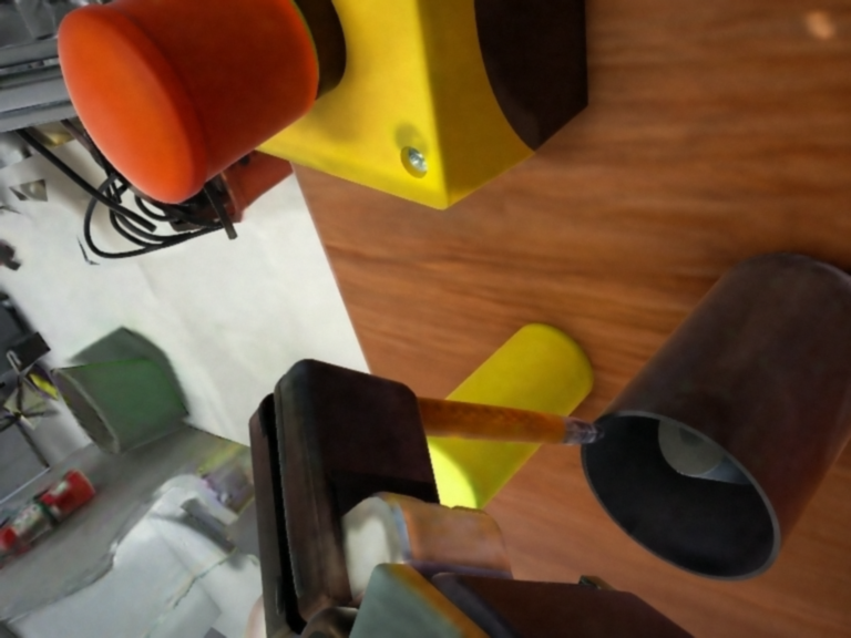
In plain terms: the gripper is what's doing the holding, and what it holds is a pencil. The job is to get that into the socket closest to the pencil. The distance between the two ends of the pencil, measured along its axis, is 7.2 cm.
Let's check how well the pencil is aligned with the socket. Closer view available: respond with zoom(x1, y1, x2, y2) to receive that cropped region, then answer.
zoom(450, 290, 790, 630)
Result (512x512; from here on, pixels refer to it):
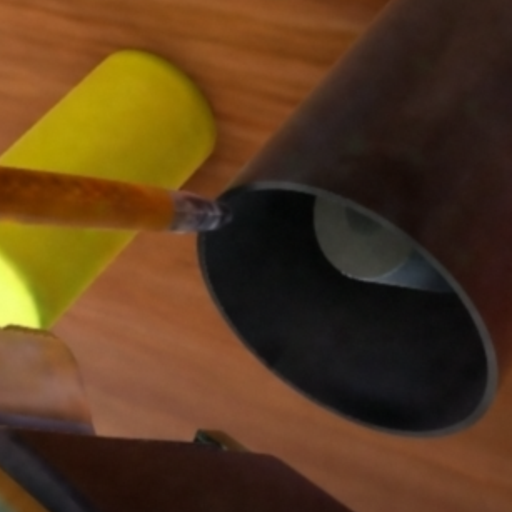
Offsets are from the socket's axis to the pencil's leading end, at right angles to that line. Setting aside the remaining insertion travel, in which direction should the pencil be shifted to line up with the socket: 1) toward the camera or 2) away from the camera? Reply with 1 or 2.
1
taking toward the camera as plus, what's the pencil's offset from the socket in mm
-5 mm
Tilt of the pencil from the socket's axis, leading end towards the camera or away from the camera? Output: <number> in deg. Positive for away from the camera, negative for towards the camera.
6
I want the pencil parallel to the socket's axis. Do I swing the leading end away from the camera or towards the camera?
towards
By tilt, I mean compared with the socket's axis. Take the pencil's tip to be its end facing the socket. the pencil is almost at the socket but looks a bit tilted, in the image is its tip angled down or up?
its tip is angled up.
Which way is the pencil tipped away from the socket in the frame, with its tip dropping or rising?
rising
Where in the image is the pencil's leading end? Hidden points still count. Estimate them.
(222, 215)
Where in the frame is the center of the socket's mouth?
(365, 212)
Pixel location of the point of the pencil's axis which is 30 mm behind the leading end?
(59, 200)
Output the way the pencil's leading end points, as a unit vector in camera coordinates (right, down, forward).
[0.77, 0.15, 0.62]
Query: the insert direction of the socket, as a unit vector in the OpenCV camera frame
[0.82, 0.20, 0.54]
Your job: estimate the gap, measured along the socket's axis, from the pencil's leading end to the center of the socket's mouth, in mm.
22 mm
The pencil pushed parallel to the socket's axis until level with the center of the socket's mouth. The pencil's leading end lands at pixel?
(333, 236)
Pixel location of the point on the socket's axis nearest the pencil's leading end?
(254, 189)
